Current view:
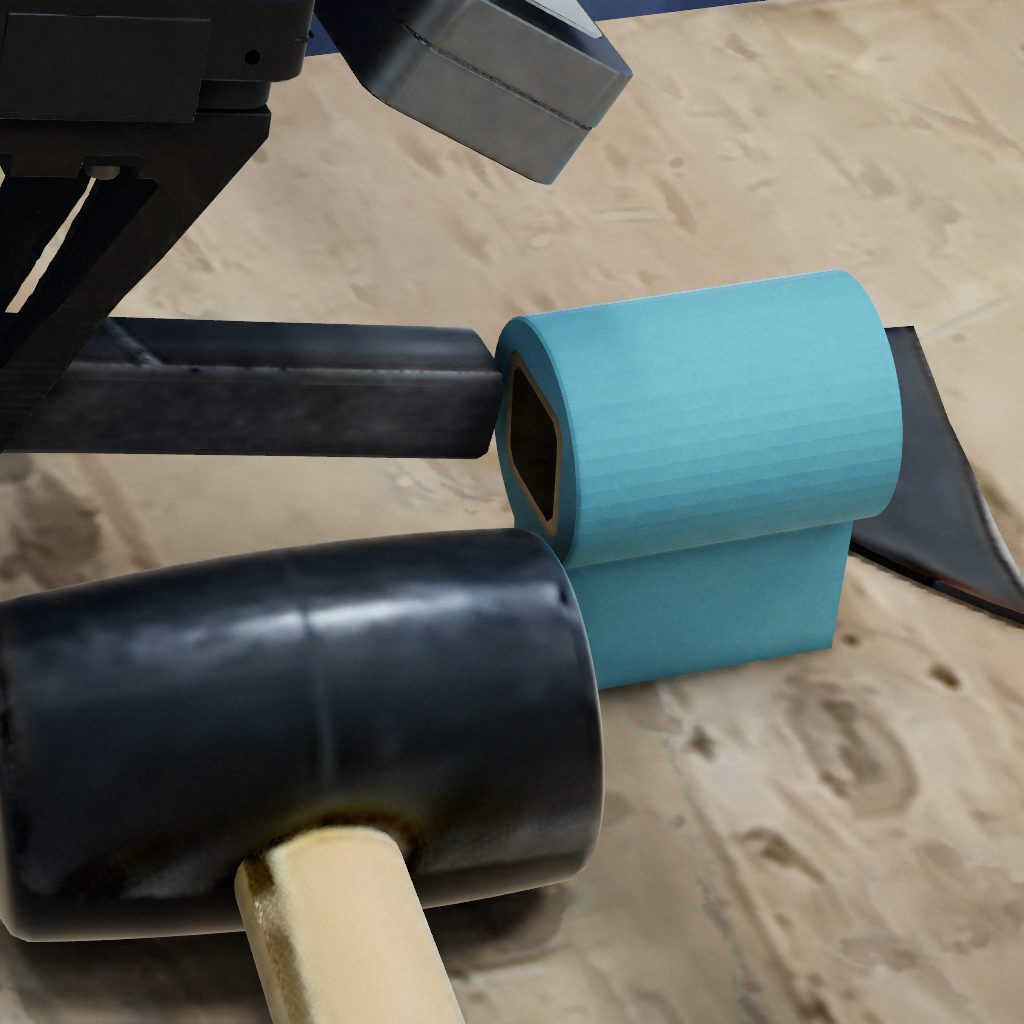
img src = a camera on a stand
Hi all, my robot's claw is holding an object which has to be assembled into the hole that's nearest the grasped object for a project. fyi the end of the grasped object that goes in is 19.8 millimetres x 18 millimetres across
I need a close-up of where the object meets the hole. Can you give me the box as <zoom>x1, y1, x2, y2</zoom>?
<zoom>40, 0, 630, 590</zoom>
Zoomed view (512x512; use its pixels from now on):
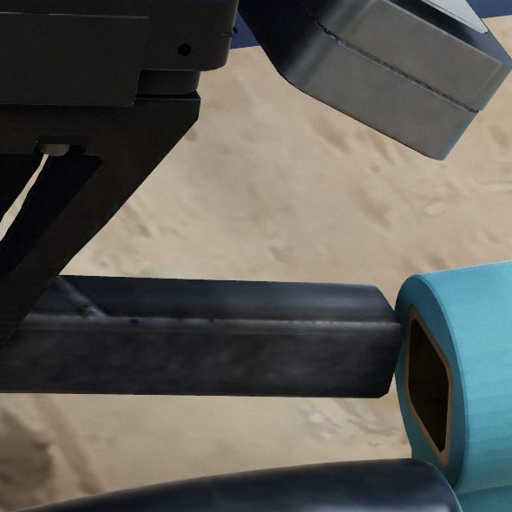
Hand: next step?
Swing the object's rear end 9 degrees toward the bottom of the picture and 7 degrees further from the camera, pivoting on its leading end. Shift the object 10.2 mm toward the bottom of the picture and 10.0 mm nearer to the camera. Then push it straight in.
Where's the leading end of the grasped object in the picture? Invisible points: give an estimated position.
(382, 341)
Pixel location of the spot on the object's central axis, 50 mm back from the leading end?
(149, 337)
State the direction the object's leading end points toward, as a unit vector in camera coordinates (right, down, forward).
[0.91, 0.00, 0.40]
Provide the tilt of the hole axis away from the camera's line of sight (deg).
73 degrees
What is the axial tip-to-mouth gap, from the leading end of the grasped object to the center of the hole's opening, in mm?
4.9 mm
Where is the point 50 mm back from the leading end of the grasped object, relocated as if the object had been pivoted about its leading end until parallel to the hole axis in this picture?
(144, 378)
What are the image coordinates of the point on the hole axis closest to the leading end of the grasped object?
(404, 389)
